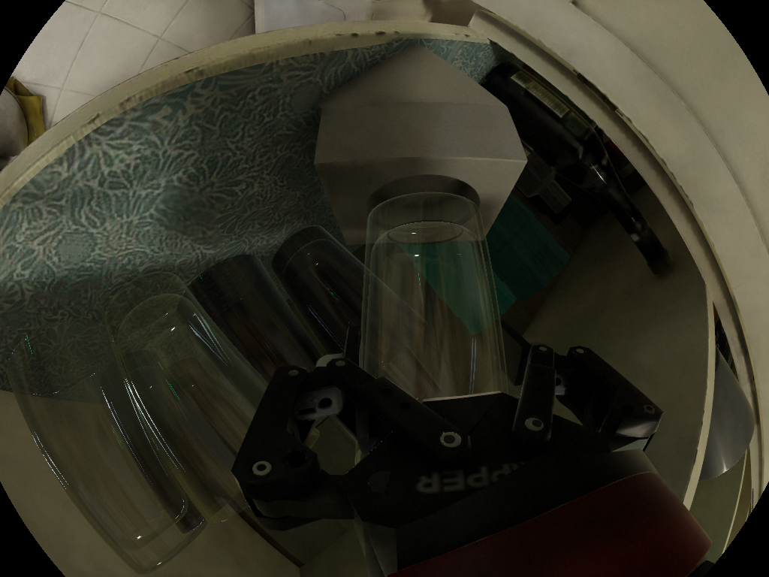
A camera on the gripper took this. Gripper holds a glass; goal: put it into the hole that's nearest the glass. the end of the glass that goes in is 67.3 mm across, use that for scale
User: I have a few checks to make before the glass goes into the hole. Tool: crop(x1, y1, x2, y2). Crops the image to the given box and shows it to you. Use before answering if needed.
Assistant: crop(240, 70, 640, 470)
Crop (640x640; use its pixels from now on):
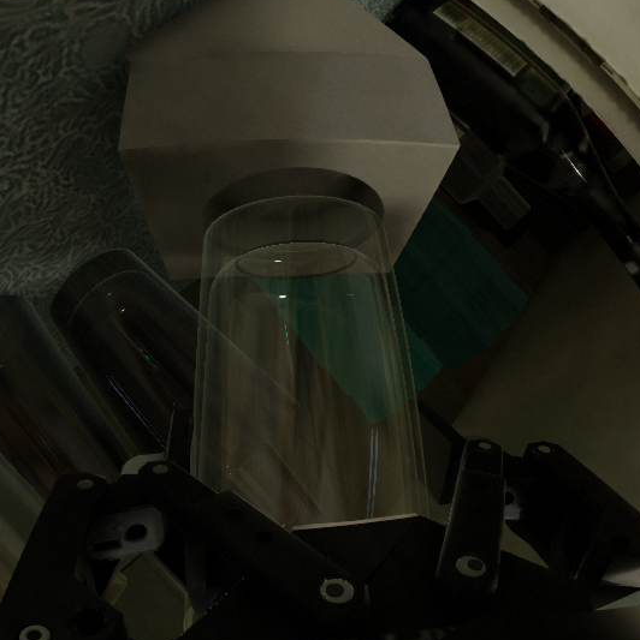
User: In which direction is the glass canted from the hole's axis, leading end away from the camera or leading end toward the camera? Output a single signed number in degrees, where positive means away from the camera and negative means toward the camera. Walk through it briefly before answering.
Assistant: If it were straight, the glass would be seen about 60° from end-on
It's seen about 69° from end-on
Its tail end leans 69 - 60 = 9° away from the camera, so its leading end points toward the camera
Answer: -9
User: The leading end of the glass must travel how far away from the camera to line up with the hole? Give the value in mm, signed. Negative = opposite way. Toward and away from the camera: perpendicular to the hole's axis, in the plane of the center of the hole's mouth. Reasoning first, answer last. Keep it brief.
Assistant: Leading end at (293, 228), hole at (292, 223)
Gap along the axis ≈ 5.3 mm
Pushed straight in, it lands at (292, 216)
Its miss has a component of 6.9 px toward the camera
Scale that way ≈ 1.41 px/mm
Offset = 6.9 / 1.41 = 4.9 mm
Answer: 4.9
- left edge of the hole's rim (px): (201, 231)
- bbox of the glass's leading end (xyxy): [208, 191, 378, 255]
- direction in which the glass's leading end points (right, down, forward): [-0.04, -0.99, 0.12]
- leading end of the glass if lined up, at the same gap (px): (293, 235)
